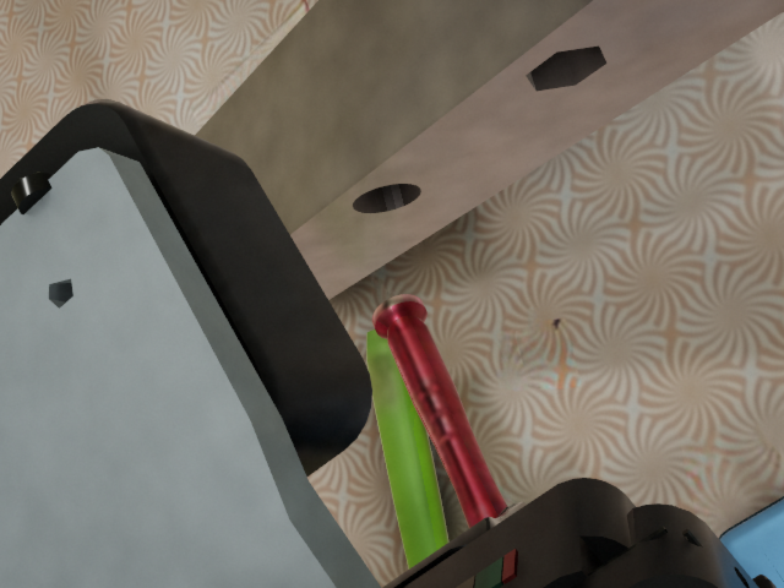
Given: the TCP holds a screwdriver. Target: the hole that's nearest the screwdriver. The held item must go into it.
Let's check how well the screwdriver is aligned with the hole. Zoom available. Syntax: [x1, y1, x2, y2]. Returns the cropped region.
[170, 110, 550, 490]
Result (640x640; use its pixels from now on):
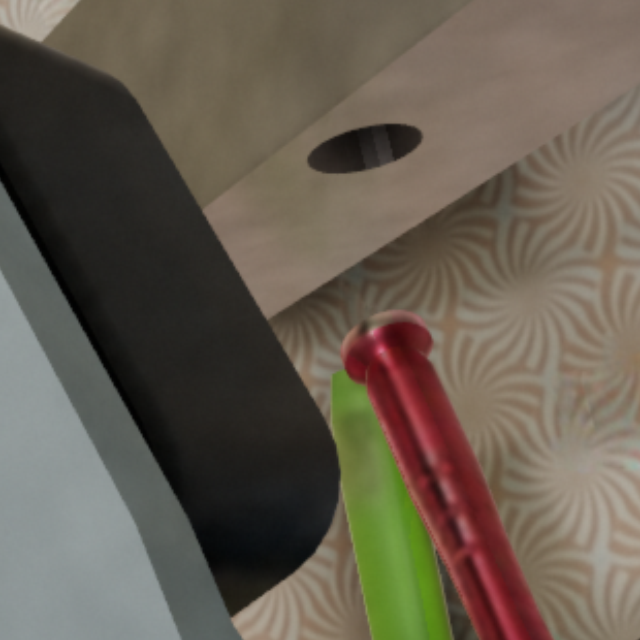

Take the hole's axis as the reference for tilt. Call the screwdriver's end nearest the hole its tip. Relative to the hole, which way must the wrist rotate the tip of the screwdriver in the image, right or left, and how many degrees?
Right, 8 degrees

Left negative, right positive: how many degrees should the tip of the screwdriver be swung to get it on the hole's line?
8°

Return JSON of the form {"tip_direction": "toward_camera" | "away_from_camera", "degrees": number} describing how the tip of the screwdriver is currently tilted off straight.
{"tip_direction": "away_from_camera", "degrees": 25}

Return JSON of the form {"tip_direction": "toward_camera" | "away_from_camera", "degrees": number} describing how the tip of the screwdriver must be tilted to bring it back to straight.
{"tip_direction": "toward_camera", "degrees": 25}

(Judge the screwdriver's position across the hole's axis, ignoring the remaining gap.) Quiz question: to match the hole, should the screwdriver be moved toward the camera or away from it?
Away from it
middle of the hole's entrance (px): (365, 149)
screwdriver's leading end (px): (381, 338)
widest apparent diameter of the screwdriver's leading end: 92 px
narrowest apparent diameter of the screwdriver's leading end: 58 px
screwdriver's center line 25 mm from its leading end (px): (439, 467)
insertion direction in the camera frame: [-0.22, -0.94, 0.26]
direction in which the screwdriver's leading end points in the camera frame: [-0.31, -0.70, 0.65]
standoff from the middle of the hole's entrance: 29.9 mm
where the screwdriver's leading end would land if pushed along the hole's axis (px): (337, 152)
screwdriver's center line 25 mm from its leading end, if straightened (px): (420, 503)
